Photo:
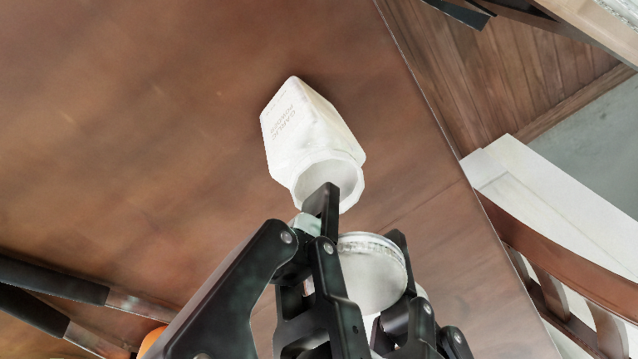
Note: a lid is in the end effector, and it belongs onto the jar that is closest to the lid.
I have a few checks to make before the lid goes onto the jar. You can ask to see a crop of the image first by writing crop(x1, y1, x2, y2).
crop(210, 139, 430, 359)
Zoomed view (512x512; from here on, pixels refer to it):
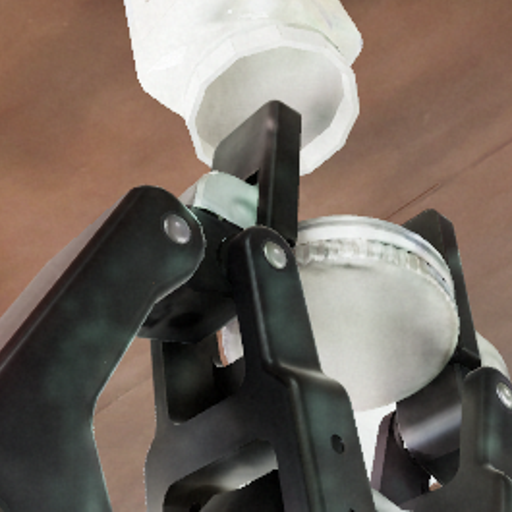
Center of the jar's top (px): (275, 116)
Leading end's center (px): (335, 301)
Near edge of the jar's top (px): (248, 48)
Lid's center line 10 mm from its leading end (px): (340, 343)
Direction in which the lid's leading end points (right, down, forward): [-0.01, -0.54, 0.84]
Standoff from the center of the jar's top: 39 mm
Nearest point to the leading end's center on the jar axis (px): (327, 244)
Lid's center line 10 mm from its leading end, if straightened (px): (351, 344)
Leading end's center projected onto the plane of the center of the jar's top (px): (284, 171)
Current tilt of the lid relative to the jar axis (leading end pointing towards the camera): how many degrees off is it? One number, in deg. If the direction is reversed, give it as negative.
-6
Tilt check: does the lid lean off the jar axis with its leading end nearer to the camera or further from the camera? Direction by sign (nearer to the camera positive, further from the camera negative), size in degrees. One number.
-6
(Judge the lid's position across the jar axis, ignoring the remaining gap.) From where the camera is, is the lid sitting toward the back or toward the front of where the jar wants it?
back
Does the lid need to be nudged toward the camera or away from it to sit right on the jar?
Toward it
